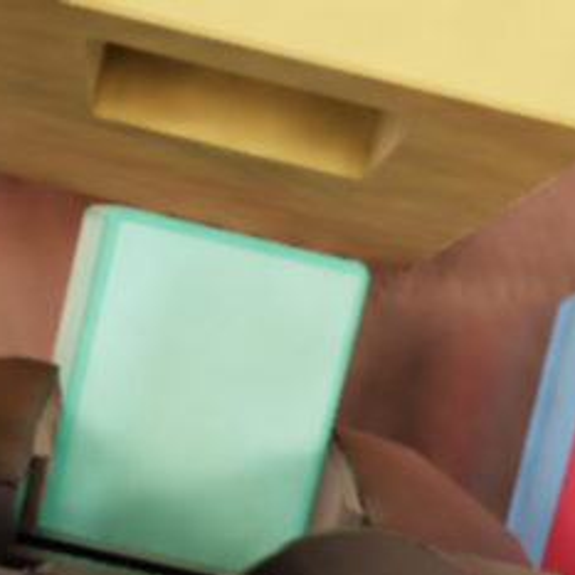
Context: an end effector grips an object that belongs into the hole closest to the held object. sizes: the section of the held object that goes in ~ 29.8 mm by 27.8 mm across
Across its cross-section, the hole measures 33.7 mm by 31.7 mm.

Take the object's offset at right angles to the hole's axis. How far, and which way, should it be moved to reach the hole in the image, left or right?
1.1 mm left

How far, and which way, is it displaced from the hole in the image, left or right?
1.1 mm right

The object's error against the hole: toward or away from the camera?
Away

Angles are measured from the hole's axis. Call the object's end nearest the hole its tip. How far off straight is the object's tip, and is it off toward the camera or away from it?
9°, toward the camera
